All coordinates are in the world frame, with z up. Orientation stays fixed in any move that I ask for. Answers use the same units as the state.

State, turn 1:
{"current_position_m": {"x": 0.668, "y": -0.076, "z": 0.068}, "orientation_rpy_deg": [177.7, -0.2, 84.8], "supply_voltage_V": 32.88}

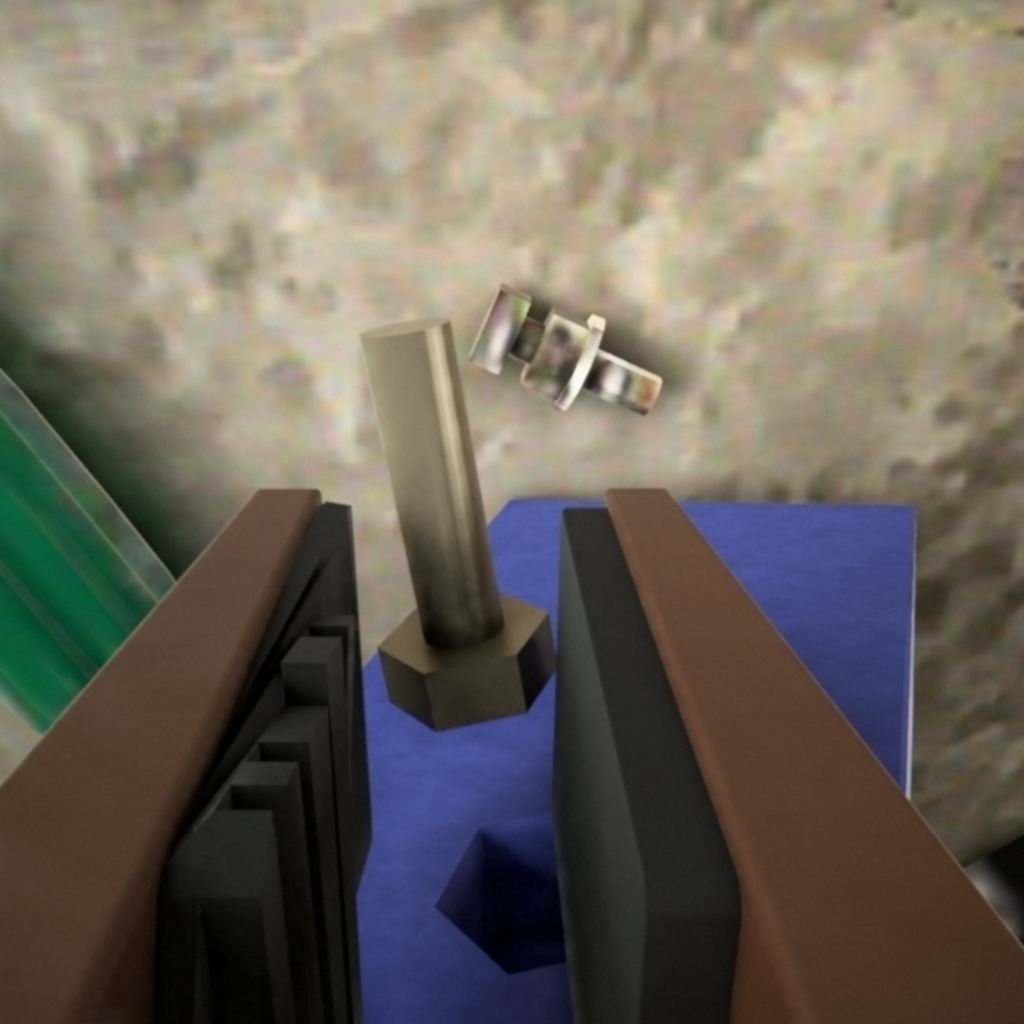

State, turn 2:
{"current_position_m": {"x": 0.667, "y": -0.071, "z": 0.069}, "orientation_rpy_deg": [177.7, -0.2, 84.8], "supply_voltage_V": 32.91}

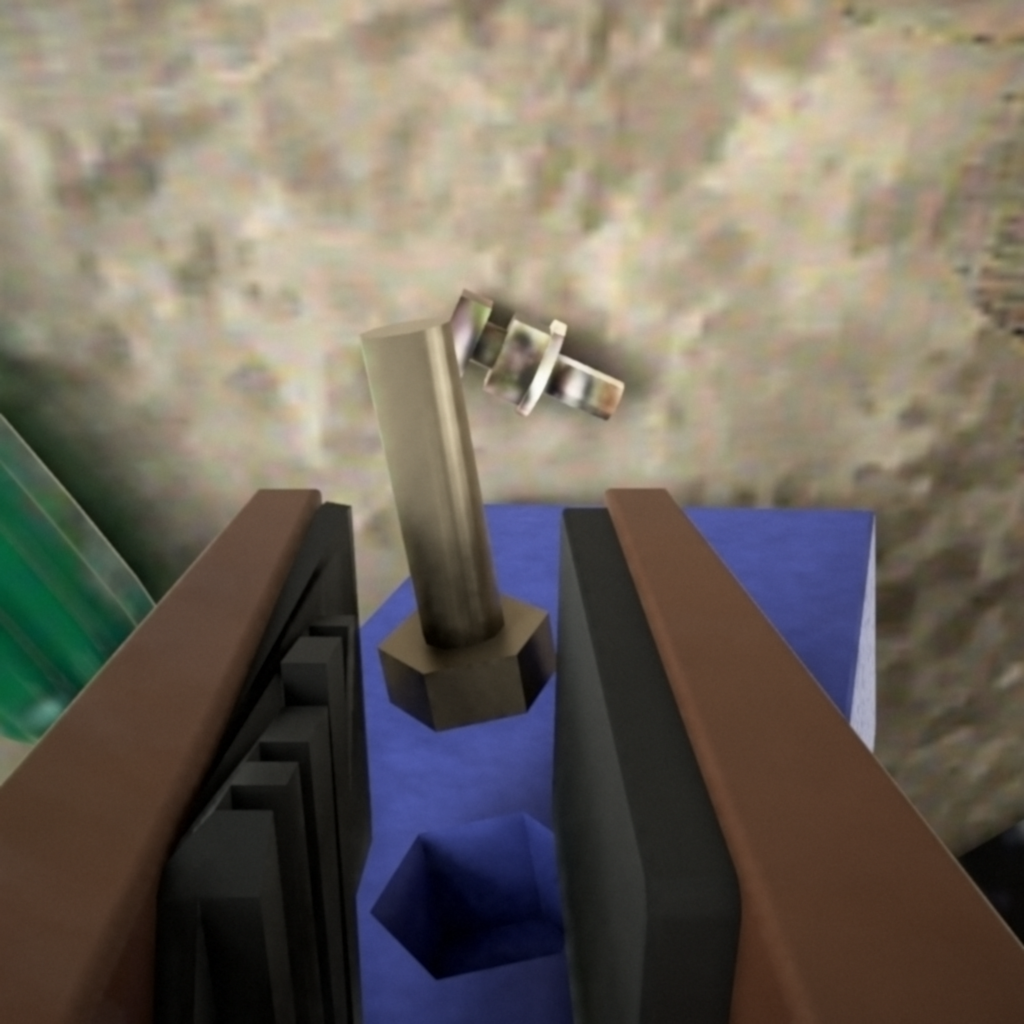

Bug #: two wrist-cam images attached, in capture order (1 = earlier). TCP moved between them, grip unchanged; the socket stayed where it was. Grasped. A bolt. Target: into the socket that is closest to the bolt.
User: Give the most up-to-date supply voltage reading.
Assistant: 32.91 V
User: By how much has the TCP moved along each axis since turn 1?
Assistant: {"x": -0.001, "y": 0.005, "z": 0.001}
